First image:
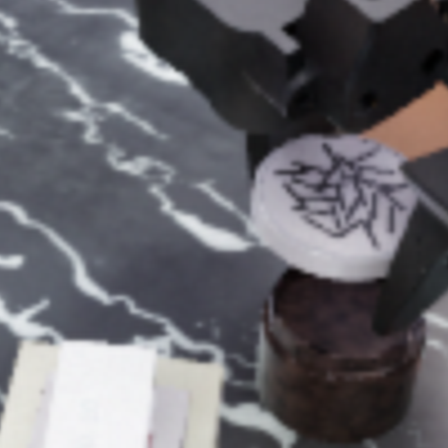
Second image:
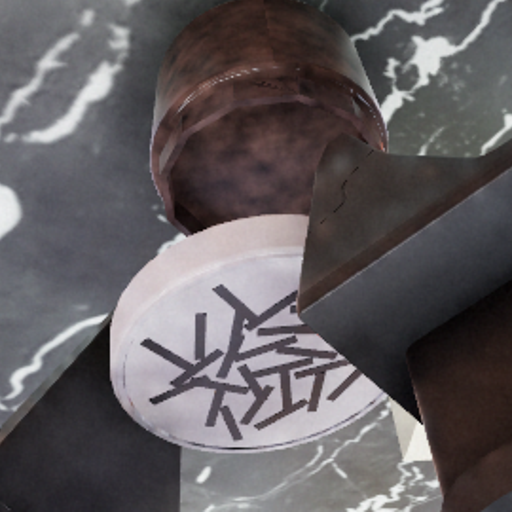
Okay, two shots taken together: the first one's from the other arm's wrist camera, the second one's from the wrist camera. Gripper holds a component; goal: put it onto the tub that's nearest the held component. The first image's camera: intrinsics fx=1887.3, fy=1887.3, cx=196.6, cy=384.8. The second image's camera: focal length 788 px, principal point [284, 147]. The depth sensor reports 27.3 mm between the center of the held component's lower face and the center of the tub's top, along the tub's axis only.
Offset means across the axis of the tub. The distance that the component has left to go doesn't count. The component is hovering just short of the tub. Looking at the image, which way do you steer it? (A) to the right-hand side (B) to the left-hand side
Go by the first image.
A

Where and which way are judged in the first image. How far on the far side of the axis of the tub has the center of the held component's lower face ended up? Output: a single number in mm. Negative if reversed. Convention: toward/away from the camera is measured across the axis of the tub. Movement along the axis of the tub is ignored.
3.9

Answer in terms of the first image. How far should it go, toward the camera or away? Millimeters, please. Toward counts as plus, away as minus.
+3.9 mm

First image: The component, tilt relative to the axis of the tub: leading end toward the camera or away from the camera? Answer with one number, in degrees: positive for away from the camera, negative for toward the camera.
3.2

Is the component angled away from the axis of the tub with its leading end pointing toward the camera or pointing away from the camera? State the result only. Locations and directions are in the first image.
Away

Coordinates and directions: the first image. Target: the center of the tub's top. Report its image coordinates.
[347, 304]

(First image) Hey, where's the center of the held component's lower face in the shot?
[341, 216]

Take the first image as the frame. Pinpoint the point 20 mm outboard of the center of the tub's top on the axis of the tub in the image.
[355, 249]

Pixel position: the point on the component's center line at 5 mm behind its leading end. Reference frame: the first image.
[344, 202]

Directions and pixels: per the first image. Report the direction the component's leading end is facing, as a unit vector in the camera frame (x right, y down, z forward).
[-0.09, 0.65, 0.76]

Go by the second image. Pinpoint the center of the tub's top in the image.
[274, 187]

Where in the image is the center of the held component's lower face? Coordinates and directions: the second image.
[262, 323]

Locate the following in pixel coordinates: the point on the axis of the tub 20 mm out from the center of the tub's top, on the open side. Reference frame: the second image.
[285, 269]

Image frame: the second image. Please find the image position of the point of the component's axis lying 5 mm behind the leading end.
[266, 348]

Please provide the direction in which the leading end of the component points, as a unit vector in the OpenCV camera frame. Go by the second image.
[-0.16, -0.60, 0.78]

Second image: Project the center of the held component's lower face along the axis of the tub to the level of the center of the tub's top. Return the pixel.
[250, 207]

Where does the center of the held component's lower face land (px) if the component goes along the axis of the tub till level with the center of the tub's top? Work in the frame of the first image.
[330, 292]

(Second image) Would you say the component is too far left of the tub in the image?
Yes
